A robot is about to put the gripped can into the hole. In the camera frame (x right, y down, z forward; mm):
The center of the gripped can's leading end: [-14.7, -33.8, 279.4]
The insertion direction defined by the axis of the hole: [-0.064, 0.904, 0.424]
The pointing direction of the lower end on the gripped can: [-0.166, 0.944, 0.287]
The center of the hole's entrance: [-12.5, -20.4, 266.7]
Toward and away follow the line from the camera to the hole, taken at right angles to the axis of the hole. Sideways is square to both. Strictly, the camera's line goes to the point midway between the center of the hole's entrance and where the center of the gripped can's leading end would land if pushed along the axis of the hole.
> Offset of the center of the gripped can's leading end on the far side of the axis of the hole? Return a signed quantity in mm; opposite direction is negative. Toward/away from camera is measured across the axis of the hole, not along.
17.2
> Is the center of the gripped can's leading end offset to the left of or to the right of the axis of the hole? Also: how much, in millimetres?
left, 2.1 mm
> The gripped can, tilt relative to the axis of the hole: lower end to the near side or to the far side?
near side
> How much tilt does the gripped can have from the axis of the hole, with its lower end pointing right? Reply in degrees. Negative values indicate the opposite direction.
-6
